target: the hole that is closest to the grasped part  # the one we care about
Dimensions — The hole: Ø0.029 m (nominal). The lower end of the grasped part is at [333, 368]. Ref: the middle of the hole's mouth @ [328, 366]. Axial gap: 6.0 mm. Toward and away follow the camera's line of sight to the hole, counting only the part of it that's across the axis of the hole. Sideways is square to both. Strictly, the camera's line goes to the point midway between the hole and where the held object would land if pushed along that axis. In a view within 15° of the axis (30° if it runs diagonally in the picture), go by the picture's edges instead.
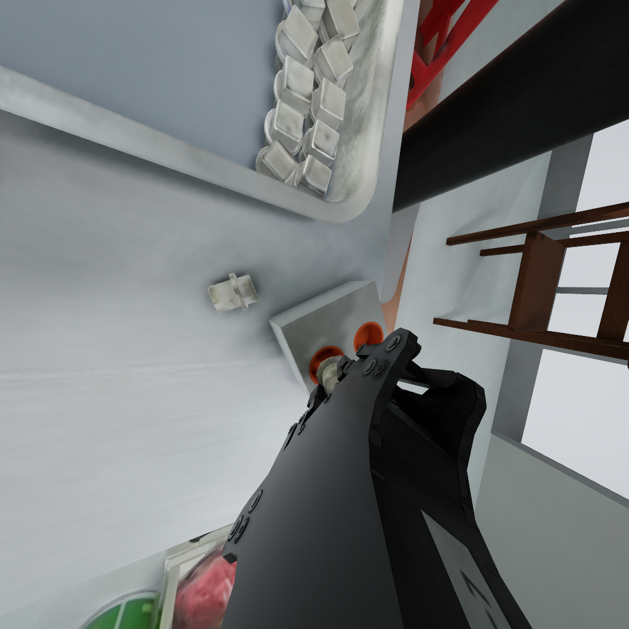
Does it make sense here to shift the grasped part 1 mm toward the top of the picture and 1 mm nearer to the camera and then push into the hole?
No. That move goes the wrong way. Swing the grasped part's rear end 15° toward the top of the picture and 17° further from the camera, pivoting on its leading end. Move the grasped part 1 mm toward the bottom of the picture and 1 mm nearer to the camera. Then guide it straight in.
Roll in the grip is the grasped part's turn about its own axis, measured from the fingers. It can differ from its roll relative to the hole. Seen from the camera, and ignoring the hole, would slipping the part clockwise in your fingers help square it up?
No
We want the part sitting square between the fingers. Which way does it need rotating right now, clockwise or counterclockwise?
It needs rotating counterclockwise, by 30°.
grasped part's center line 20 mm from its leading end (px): [338, 381]
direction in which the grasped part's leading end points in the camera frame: [-0.05, -0.16, 0.99]
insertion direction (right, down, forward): [-0.43, -0.14, 0.89]
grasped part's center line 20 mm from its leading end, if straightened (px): [349, 379]
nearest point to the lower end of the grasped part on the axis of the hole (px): [332, 369]
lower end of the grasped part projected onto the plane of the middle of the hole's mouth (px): [329, 365]
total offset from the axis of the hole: 2 mm
